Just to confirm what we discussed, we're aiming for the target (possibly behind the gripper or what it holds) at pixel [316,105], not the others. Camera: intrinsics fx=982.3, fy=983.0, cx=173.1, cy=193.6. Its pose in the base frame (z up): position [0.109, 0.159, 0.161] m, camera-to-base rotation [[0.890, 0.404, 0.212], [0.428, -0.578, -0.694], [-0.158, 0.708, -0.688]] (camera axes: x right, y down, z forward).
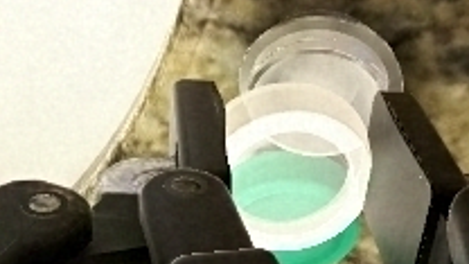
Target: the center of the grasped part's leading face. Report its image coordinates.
(282, 158)
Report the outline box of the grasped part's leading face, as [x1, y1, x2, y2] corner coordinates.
[196, 81, 369, 228]
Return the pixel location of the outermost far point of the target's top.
(310, 157)
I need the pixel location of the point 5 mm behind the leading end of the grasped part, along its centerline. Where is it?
(286, 173)
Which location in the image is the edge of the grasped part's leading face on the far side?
(279, 228)
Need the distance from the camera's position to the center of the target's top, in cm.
19.1 cm
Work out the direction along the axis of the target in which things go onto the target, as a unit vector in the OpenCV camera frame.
[0.16, -0.71, 0.69]
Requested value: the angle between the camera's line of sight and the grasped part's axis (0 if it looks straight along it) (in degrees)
33
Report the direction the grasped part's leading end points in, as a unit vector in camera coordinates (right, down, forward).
[-0.03, -0.57, 0.82]
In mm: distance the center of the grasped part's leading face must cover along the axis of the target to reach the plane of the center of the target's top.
14.2 mm
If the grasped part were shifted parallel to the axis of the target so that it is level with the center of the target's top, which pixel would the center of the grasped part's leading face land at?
(288, 108)
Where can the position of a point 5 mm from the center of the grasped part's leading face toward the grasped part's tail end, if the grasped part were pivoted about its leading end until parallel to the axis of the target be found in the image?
(280, 177)
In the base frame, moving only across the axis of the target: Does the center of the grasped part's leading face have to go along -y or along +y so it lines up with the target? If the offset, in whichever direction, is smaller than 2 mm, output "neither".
+y
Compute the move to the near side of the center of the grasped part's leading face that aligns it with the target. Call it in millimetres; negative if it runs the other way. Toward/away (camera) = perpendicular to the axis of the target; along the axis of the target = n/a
1.3
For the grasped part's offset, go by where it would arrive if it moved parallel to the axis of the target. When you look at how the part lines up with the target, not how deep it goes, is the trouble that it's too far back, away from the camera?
Yes
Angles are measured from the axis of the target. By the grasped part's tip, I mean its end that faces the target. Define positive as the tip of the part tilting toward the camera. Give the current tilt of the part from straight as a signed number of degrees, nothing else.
-11
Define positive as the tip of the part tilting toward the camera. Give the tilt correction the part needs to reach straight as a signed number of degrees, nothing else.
11
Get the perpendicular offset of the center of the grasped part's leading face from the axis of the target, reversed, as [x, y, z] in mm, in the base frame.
[4.1, 3.6, 0.0]
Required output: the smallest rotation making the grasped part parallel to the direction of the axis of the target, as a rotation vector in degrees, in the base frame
[15, -5, 0]
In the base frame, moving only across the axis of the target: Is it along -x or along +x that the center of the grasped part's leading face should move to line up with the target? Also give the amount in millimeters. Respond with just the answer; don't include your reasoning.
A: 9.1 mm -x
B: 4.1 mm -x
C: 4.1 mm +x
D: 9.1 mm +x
C
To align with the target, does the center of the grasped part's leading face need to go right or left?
Right
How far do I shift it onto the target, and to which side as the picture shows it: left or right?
5.3 mm to the right
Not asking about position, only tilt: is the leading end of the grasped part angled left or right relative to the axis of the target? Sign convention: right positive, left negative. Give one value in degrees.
-11
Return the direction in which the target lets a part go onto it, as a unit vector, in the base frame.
[0.00, 0.00, -1.00]
